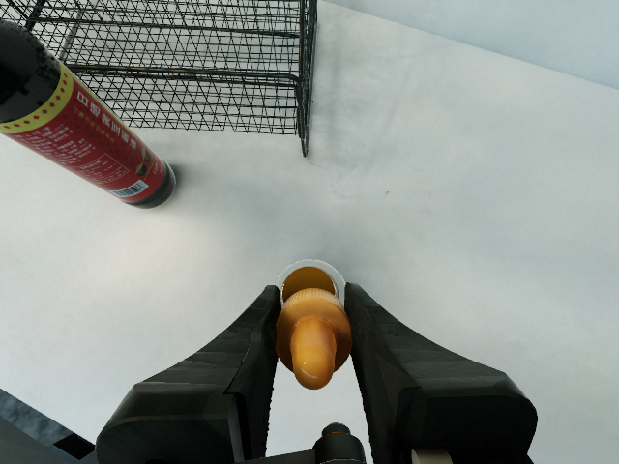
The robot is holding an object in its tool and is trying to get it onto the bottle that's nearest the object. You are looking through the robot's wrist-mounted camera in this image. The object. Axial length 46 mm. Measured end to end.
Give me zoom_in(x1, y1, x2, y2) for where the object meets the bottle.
zoom_in(190, 220, 410, 440)
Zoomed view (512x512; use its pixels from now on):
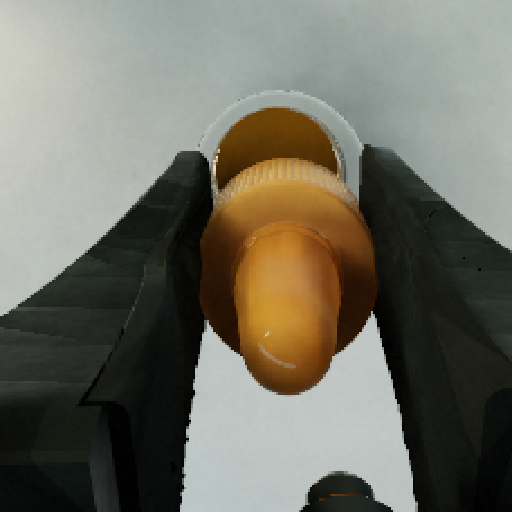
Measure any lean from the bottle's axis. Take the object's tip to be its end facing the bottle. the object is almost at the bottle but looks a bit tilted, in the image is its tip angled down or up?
its tip is angled up.
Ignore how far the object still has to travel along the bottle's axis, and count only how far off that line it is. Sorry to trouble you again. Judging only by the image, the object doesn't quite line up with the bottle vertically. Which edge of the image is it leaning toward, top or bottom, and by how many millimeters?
Bottom, 13 mm
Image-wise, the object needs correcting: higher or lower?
Higher
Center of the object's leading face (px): x=286, y=239
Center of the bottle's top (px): x=276, y=168
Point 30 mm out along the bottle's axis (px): x=273, y=159
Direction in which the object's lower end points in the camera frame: [0.01, 0.04, 1.00]
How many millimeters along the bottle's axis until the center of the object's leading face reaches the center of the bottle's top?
Hard to tell when looking along the axis: about 0 to 10 mm. A look from the side would settle it.
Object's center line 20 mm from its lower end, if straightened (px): x=286, y=246
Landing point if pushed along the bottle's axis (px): x=286, y=237
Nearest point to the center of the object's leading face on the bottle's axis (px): x=275, y=167
